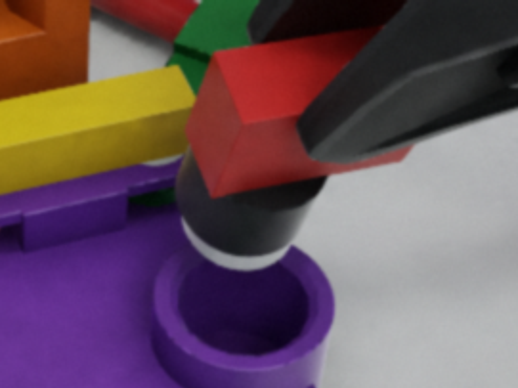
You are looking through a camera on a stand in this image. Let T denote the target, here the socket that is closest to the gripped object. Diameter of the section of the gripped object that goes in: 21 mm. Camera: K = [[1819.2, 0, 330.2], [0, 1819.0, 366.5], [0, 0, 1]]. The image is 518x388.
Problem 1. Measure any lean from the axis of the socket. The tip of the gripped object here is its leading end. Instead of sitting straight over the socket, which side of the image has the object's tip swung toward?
Left
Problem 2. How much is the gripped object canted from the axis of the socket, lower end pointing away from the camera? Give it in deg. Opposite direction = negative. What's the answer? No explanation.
10.3
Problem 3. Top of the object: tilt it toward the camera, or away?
Away
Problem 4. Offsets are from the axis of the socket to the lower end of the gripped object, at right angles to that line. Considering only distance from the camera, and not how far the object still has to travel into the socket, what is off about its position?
It is too far from the camera
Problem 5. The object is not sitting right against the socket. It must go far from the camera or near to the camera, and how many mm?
Near to the camera, by 6 mm.
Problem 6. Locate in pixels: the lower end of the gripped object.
[235, 225]
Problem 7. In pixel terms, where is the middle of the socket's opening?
[244, 298]
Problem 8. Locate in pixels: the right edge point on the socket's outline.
[315, 307]
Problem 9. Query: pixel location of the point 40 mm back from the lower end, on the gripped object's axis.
[292, 101]
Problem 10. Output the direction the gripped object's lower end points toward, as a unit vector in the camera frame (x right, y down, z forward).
[-0.28, 0.44, 0.86]
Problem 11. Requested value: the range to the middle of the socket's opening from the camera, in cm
33.8 cm
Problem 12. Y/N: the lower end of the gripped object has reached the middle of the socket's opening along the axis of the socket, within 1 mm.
No
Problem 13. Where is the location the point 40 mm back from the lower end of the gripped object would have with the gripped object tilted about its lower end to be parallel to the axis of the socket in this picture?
[256, 61]
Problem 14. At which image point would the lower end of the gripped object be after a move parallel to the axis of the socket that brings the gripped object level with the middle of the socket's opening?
[230, 270]
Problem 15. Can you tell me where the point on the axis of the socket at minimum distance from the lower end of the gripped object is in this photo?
[250, 252]
